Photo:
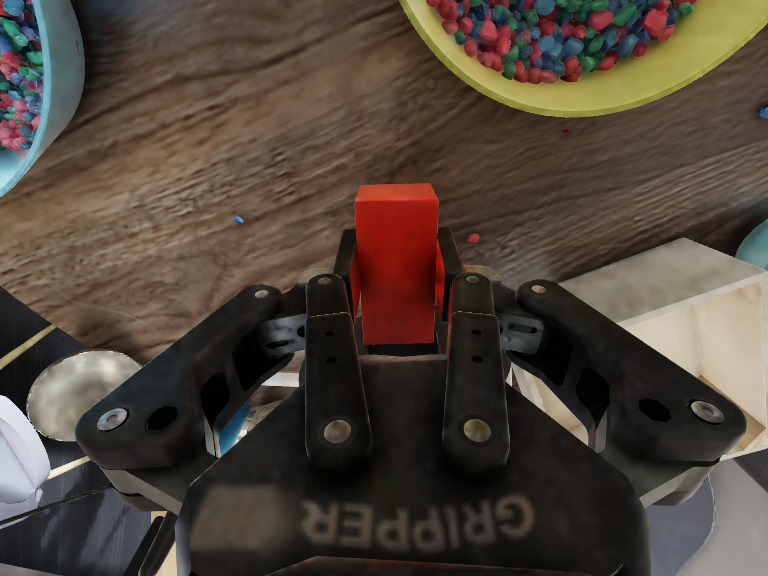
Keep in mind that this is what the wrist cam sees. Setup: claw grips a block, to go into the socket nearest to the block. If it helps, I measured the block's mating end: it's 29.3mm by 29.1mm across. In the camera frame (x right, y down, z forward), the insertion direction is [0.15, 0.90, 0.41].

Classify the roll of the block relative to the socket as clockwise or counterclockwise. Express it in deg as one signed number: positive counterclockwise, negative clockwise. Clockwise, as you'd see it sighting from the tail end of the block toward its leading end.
-1

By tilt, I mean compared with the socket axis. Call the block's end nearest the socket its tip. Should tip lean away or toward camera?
toward

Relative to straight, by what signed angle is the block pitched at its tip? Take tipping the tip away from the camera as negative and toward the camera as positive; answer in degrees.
-2°

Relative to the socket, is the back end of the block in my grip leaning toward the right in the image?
Yes

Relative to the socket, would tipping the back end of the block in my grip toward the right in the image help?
No

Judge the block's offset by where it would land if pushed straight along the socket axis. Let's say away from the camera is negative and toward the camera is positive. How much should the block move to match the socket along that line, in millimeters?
+4 mm

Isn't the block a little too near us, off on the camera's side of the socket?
No

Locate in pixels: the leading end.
[397, 325]

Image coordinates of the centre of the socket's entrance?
[401, 353]

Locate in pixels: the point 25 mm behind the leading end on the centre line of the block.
[397, 274]

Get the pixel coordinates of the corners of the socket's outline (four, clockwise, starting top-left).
[365, 337], [435, 328], [446, 372], [361, 382]

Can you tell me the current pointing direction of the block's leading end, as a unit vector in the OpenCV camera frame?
[0.03, 0.90, 0.44]

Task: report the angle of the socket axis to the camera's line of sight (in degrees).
56°

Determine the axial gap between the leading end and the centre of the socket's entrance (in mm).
12 mm

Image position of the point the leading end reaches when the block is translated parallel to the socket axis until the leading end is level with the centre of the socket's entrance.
[401, 348]

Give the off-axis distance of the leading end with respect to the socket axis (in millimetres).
4 mm
